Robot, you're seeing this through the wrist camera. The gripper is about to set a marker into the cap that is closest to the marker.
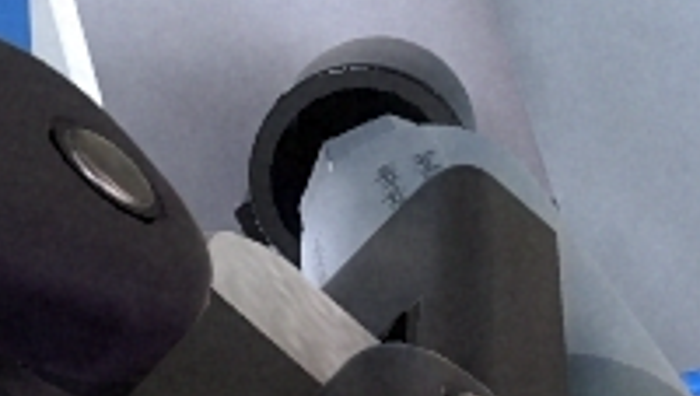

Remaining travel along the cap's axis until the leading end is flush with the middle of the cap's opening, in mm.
Hard to tell when looking along the axis: probably 8 to 36 mm. A look from the side would help.

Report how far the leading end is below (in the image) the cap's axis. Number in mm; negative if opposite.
0
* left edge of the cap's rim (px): [269, 178]
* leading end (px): [389, 203]
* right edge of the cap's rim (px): [453, 177]
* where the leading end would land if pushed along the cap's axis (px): [399, 173]

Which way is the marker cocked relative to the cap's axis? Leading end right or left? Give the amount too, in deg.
Can't tell exactly from this view: probably between 27° left and 5° right. I'd look again from closer, or from another side.

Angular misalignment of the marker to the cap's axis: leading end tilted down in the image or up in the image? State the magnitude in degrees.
Unclear from this view: probably between 22° up and 9° down. I'd look again from closer, or from another side.
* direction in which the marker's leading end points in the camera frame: [-0.13, -0.07, 0.99]
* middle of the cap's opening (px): [361, 178]
